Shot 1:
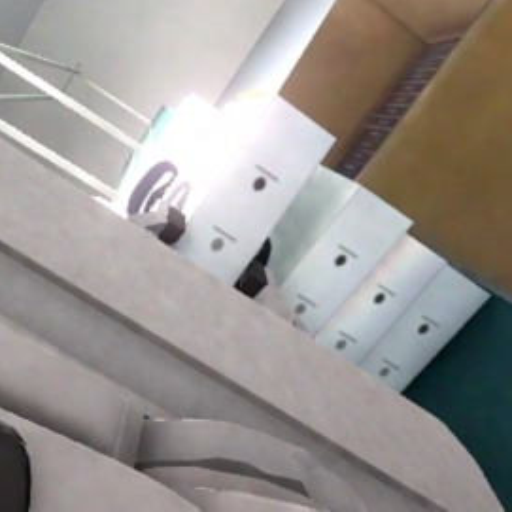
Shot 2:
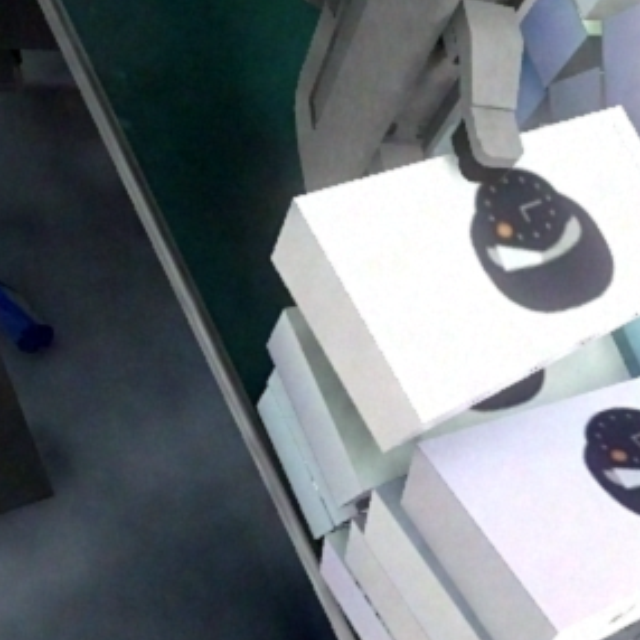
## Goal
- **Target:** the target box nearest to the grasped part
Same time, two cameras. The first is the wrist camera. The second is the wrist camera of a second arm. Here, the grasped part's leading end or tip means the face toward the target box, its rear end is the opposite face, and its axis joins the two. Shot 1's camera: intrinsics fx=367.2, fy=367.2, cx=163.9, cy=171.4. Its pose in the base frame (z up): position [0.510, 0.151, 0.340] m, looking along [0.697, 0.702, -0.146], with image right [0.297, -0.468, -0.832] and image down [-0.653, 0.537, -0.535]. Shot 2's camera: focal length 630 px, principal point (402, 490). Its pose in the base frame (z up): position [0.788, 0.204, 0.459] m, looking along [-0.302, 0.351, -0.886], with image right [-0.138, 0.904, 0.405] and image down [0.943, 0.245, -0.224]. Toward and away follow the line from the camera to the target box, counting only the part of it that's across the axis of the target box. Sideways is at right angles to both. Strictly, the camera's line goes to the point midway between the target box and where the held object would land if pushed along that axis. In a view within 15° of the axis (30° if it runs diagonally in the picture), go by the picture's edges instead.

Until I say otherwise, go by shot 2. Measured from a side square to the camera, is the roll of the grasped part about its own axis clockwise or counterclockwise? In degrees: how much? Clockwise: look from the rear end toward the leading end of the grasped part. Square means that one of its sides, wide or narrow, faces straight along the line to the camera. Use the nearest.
clockwise, 16°
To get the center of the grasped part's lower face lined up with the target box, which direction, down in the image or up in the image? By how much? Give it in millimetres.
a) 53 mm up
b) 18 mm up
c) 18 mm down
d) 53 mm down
c
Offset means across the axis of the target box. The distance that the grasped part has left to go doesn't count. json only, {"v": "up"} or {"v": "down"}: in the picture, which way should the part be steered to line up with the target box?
{"v": "down"}
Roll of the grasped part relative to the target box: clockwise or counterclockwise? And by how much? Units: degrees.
counterclockwise, 7°
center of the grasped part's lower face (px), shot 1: (210, 257)
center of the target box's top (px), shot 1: (239, 274)
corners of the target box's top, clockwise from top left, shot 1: (296, 152), (361, 184), (167, 424), (164, 329)
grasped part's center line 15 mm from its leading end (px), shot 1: (188, 243)
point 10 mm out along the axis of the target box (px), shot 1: (225, 265)
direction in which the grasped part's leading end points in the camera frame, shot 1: [0.82, 0.55, 0.15]
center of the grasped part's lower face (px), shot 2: (489, 286)
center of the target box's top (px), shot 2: (481, 351)
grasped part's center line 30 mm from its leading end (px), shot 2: (531, 245)
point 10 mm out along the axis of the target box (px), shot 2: (492, 341)
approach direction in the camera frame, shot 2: [-0.41, 0.22, 0.89]
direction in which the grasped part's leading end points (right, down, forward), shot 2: [-0.39, 0.22, 0.89]
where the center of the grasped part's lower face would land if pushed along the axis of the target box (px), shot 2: (456, 318)
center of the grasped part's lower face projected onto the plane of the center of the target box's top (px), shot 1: (251, 282)
